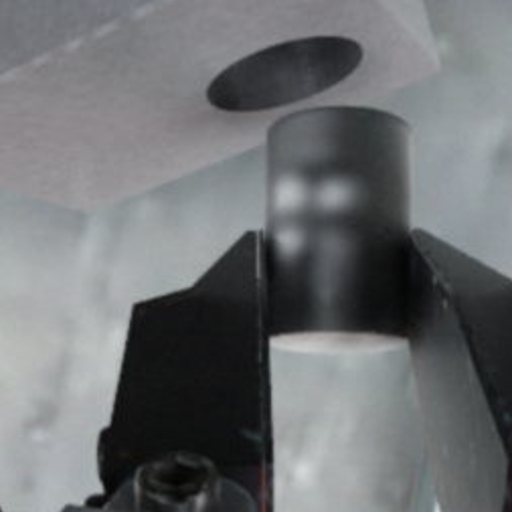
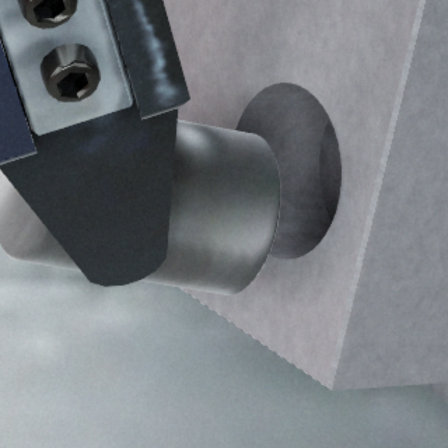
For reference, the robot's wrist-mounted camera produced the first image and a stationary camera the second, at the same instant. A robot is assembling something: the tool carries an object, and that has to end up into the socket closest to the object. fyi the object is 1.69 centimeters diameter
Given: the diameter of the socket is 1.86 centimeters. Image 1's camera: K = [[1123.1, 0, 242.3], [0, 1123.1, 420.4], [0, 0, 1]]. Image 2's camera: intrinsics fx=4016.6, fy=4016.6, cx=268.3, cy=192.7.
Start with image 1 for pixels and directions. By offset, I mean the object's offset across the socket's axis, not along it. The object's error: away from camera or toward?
Away from the camera.
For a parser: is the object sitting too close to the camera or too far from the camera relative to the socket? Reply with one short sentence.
It is too far from the camera.
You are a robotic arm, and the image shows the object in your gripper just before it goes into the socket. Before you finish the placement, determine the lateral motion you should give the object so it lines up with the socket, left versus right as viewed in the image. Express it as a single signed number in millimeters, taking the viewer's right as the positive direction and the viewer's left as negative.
-4.4 mm
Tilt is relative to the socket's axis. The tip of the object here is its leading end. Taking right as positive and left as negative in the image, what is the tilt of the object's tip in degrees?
15°
